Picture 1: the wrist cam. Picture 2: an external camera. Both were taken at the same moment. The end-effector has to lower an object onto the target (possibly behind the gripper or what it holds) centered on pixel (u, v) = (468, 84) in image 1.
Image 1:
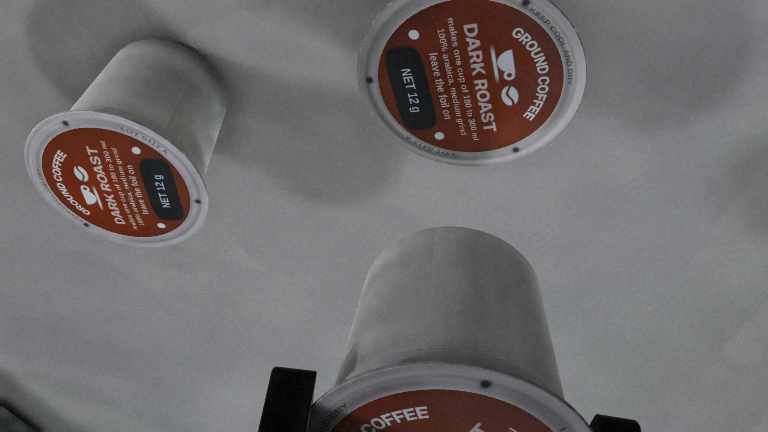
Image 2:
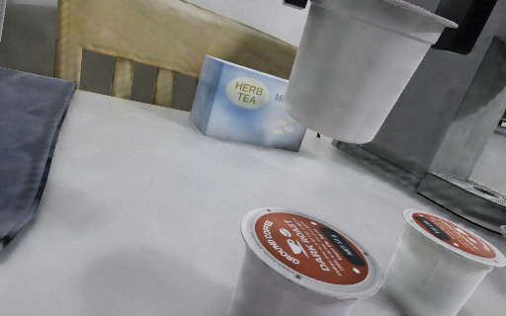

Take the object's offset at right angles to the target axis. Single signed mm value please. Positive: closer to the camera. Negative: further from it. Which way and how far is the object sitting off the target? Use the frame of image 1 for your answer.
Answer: -27
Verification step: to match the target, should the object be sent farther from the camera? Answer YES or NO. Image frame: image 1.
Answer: NO
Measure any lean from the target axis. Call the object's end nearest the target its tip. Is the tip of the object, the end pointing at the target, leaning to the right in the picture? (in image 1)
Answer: No
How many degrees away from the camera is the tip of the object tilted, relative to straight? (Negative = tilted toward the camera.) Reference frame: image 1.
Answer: 10.7°
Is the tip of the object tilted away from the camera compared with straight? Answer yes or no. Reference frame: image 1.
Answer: yes
